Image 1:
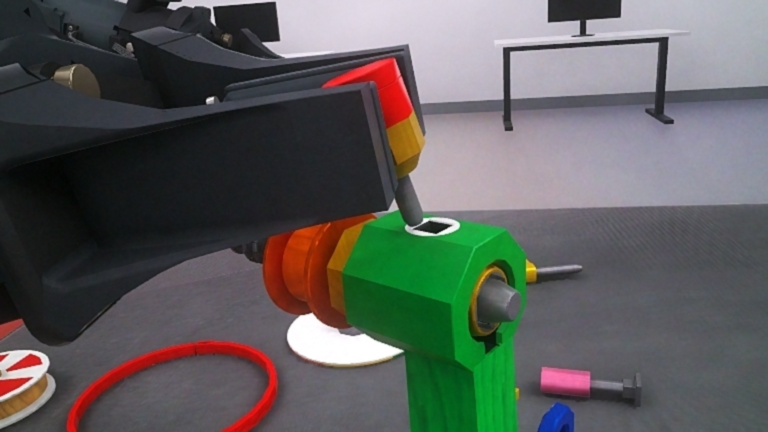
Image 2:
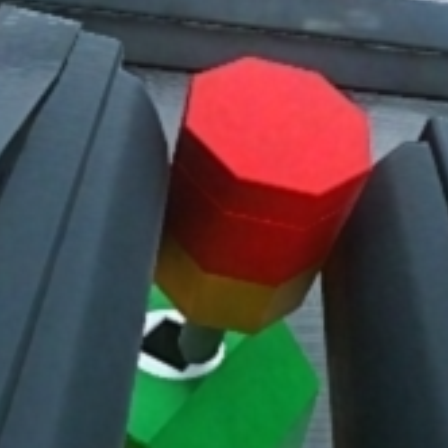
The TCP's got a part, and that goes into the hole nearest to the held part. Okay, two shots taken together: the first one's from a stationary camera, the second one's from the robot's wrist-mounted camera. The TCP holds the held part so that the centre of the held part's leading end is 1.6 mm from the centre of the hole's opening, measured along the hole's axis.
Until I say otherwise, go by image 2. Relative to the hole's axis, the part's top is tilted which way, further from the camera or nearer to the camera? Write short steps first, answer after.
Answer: If it were straight, the part would be seen about 49° from end-on
It's seen about 34° from end-on
Its top leans 49 - 34 = 15° nearer to the camera, so its lower end points further from the camera
Final answer: Nearer

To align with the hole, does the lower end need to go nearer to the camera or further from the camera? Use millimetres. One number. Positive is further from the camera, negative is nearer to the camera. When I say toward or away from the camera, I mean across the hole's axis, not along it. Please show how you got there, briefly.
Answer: Image 2: lower end at [195, 353], hole at [173, 342]
Image 1: lower end at [416, 223], hole at [432, 226]
Let g be the gap along the axis, d the offset away from image 2's camera, and s the offset to the right in image 2
s ≈ 2.9 mm
In image 2 it looks -0.9 mm out along the axis: 0.76 g + 0.65 d - 0.01 s = -0.9
In image 1 it looks -3.7 mm across the axis (right is positive): 0.98 d - 0.18 s = -3.7
Solving: g = 1.6 mm, d = -3.2 mm
Final answer: 3.2

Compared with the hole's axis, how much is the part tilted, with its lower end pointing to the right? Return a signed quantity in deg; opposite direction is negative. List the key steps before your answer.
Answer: Lower end at [195, 353]
30 mm back along its center line: [259, 178]
If it were straight, that would be at [231, 123]
The difference has a component of 33.2 px to the right
At about 10.53 px/mm, that's 33.2 / 10.53 = 3.2 mm
Its top leans asin(3.2 / 30) = 6° that way, so its lower end points to the left
Final answer: -6

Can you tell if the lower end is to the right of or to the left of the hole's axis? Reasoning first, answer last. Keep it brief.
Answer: Lower end at [195, 353], hole at [173, 342]
Gap along the axis ≈ 1.6 mm
Pushed straight in, it lands at [194, 363]
Its miss has a component of 23.0 px to the right
Scale that way ≈ 8.06 px/mm
Offset = 23.0 / 8.06 = 2.9 mm
Final answer: Right
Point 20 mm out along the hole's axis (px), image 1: [428, 143]
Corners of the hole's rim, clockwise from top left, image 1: [412, 228], [429, 220], [452, 224], [435, 233]
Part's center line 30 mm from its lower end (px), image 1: [369, 103]
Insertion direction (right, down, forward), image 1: [0.07, 0.95, 0.31]
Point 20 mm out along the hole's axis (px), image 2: [191, 204]
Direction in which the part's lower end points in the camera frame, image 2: [-0.21, 0.61, 0.76]
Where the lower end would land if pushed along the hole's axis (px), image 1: [416, 230]

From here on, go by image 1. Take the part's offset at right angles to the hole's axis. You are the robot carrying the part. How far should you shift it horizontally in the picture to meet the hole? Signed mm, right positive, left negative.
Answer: +3.8 mm

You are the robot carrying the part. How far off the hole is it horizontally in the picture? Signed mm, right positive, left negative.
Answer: -3.8 mm
